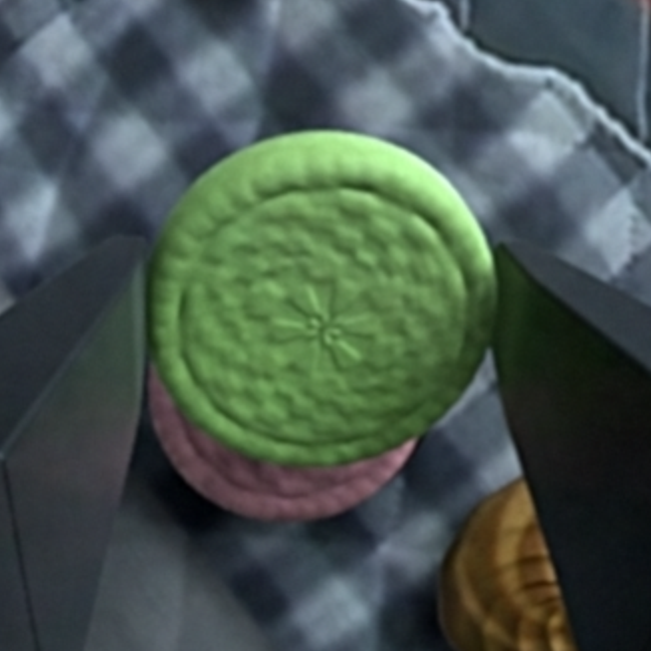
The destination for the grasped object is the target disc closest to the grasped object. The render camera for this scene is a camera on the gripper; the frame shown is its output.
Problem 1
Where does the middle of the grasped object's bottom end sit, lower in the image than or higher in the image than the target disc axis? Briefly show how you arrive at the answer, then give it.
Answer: Leading end at (317, 290), target disc at (288, 388)
Gap along the axis ≈ 13.4 mm
Pushed straight on, it lands at (314, 291)
Its miss has a component of 96.7 px up in the image
Scale that way ≈ 7.26 px/mm
Offset = 96.7 / 7.26 = 13.3 mm
Final answer: higher
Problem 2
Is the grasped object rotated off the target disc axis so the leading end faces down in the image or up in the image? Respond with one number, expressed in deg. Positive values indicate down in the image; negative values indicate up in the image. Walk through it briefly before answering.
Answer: Leading end at (317, 290)
10 mm back along its center line: (324, 328)
If it were straight, that would be at (319, 290)
The difference has a component of 38.7 px down in the image
At about 8.84 px/mm, that's 38.7 / 8.84 = 4.4 mm
Its rear end leans asin(4.4 / 10) = 26° that way, so its leading end points up in the image
Final answer: -26
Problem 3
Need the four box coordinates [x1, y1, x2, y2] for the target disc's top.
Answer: [150, 249, 426, 522]
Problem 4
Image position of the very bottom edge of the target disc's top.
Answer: (287, 523)
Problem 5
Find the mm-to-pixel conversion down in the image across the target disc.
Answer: 7.2
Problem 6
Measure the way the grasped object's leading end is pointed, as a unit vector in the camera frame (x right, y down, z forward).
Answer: [0.01, -0.29, 0.96]
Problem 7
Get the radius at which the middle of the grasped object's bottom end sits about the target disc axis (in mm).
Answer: 13.8
